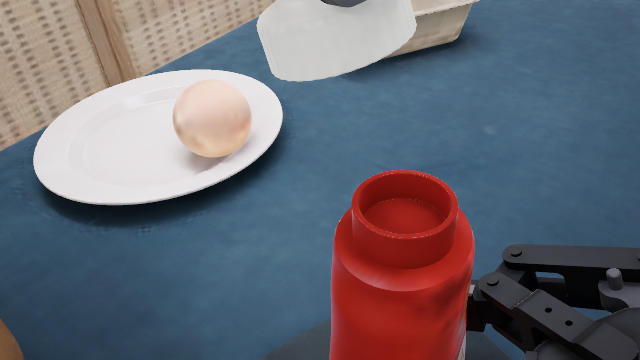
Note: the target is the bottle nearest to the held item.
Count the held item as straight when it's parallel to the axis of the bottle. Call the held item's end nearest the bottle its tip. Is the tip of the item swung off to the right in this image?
Yes.
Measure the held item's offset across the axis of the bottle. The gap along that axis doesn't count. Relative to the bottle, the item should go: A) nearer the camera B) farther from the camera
A
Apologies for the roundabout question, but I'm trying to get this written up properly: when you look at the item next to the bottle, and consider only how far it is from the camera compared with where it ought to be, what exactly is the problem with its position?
It's too far from the camera
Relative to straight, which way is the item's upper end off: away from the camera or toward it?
Its upper end is off away from the camera.
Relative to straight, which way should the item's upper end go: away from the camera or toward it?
Its upper end should go toward the camera.
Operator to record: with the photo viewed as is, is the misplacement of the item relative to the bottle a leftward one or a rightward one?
Leftward
